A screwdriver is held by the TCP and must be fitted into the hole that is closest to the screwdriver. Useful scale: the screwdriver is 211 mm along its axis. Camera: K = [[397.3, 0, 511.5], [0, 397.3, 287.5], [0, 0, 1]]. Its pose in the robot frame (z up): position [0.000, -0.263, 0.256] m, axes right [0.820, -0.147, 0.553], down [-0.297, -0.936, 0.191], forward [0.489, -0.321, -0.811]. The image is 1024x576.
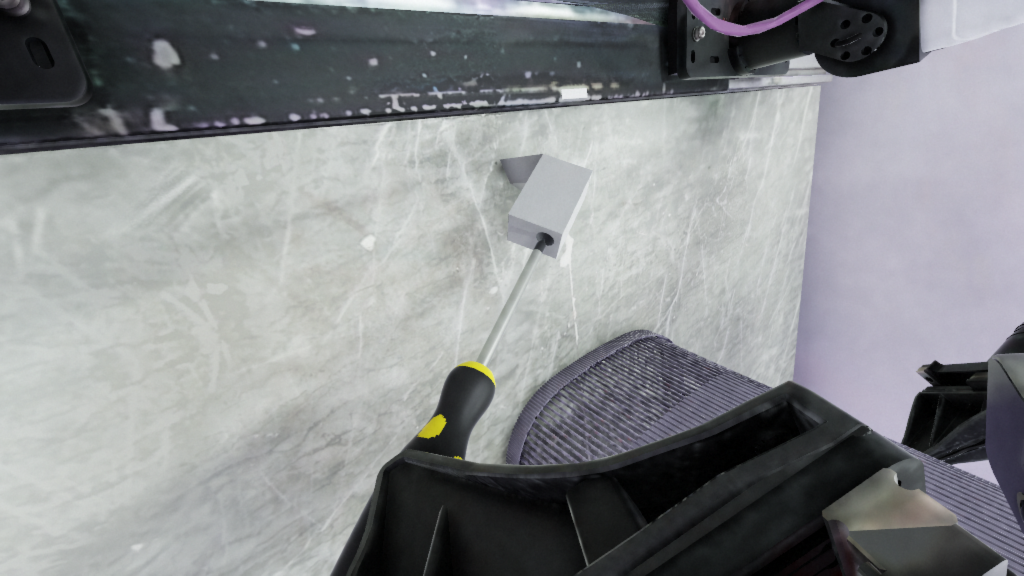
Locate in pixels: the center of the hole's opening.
(545, 239)
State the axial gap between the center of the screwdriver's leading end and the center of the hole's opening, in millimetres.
0.8
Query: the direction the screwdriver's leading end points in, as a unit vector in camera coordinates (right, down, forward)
[0.33, -0.65, 0.68]
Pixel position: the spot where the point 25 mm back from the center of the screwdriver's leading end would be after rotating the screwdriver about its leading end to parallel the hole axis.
(528, 271)
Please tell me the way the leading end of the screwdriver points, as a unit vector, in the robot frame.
[0.80, 0.34, -0.49]
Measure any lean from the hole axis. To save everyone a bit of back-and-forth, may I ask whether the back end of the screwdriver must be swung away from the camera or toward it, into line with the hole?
Away
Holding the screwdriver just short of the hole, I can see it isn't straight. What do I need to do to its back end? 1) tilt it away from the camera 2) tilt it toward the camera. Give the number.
1
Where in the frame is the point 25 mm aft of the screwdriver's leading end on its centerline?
(531, 264)
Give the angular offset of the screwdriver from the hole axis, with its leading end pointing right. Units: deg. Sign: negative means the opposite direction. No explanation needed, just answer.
0
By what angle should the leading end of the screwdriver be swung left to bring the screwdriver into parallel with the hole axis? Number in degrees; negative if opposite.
0
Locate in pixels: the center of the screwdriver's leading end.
(543, 239)
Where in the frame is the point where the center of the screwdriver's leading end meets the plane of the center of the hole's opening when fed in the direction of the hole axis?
(544, 238)
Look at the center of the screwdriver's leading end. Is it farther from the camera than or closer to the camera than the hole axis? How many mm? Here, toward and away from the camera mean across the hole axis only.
0.0 mm
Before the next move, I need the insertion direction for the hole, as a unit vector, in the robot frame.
[0.79, 0.53, -0.31]
